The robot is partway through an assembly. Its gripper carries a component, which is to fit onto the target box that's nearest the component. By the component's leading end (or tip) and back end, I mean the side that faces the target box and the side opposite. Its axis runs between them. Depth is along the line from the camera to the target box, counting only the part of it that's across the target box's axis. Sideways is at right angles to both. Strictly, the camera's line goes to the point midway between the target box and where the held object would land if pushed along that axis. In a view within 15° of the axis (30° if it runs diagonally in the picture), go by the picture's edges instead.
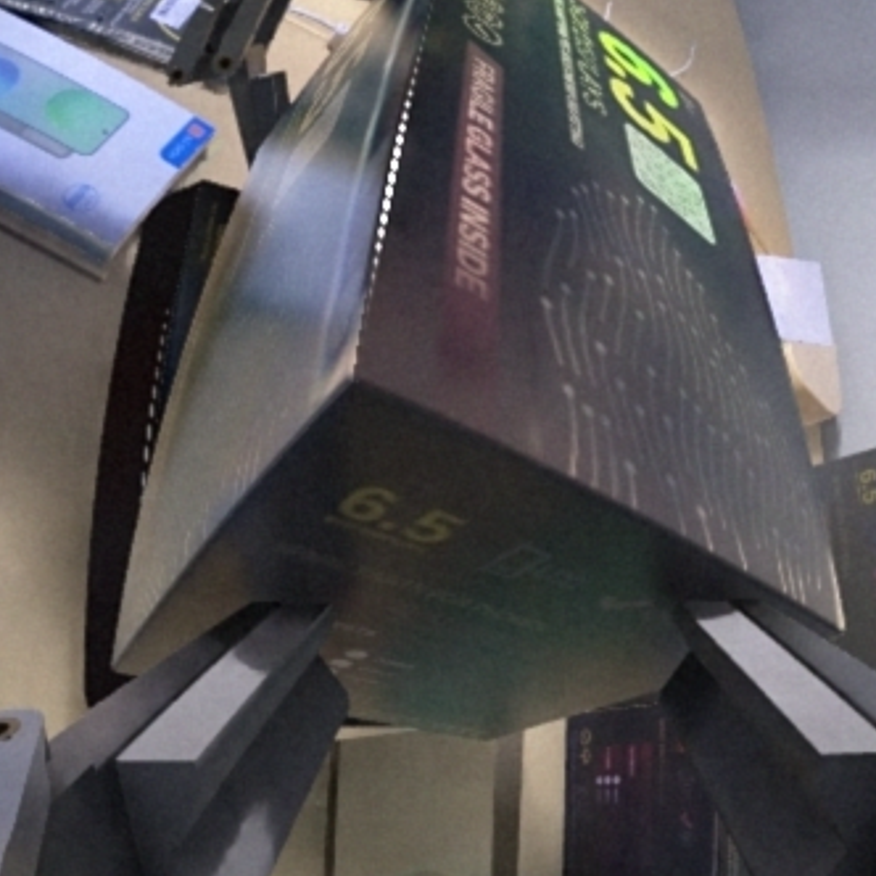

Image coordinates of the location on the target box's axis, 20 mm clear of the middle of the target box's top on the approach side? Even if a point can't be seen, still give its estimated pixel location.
[340, 406]
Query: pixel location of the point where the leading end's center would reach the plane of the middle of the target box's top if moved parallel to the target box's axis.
[307, 432]
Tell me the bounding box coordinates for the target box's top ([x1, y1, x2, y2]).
[135, 176, 447, 729]
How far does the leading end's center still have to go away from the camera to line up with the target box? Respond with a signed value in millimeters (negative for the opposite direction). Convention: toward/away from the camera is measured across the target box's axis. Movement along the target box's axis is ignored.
0.0
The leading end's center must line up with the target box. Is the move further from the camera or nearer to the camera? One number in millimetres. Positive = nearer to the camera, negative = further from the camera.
0.0
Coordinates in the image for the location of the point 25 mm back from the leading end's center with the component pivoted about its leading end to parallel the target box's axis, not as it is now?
[400, 356]
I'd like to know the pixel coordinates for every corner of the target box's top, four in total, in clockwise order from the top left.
[198, 176], [439, 259], [447, 727], [135, 729]
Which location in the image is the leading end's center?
[349, 397]
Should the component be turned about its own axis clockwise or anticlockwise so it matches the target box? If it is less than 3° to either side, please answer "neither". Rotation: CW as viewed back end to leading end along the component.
Anticlockwise
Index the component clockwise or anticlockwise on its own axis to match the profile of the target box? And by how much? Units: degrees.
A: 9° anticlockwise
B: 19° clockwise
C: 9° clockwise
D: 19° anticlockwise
A
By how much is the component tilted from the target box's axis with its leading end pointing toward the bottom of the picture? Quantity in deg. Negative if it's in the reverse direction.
+5
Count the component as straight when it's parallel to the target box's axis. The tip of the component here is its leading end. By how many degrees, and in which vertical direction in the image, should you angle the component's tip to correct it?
5° up
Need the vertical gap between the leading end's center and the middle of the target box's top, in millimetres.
25.3 mm
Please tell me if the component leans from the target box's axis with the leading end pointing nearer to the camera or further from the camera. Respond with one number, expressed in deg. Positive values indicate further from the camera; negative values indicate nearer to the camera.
-6
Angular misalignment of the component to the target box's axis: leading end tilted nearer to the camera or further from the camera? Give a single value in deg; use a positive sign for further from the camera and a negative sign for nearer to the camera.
-6
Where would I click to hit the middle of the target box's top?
[308, 433]
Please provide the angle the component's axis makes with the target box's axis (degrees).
8°
